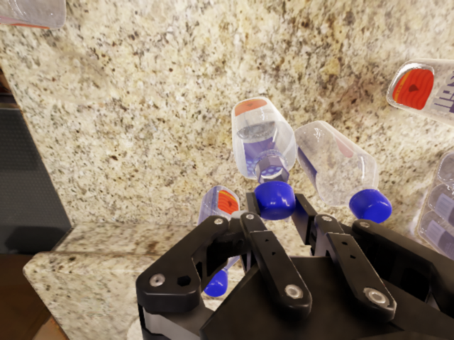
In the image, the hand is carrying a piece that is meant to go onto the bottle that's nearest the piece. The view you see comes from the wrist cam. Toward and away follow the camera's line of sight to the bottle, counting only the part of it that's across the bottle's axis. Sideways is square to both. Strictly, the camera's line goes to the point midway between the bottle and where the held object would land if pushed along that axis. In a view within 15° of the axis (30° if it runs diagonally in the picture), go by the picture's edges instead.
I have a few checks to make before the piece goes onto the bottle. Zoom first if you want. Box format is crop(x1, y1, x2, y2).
crop(210, 130, 310, 230)
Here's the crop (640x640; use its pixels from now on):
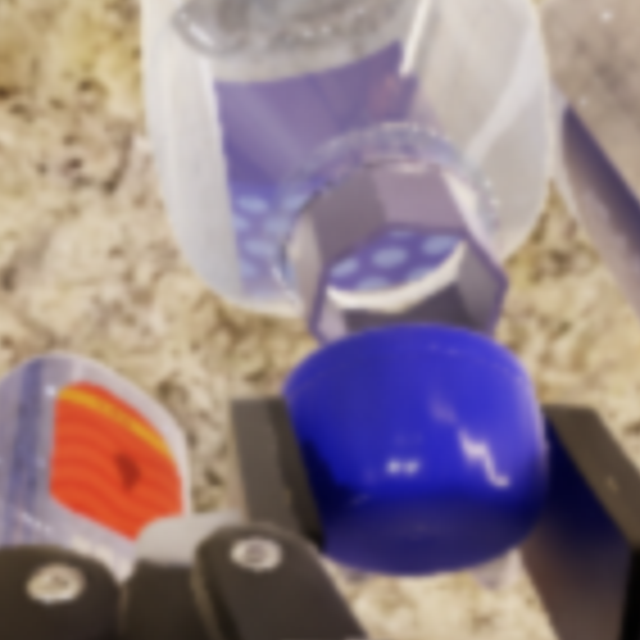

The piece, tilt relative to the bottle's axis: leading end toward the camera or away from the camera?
Toward

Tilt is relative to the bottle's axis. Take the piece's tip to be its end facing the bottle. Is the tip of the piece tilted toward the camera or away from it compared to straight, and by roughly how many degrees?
Toward the camera, 21.9°

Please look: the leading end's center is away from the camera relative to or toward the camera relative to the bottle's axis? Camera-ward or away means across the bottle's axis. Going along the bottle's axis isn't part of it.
Away

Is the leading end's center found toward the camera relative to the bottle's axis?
No

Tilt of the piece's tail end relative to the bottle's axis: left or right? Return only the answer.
Left

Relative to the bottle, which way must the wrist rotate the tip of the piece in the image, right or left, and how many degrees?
Left, 9.6 degrees
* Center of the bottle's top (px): (407, 307)
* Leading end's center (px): (401, 386)
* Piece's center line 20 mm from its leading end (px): (418, 533)
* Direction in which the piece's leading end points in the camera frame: [0.03, -0.81, 0.59]
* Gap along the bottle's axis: 10.2 mm
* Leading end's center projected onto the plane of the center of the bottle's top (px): (388, 341)
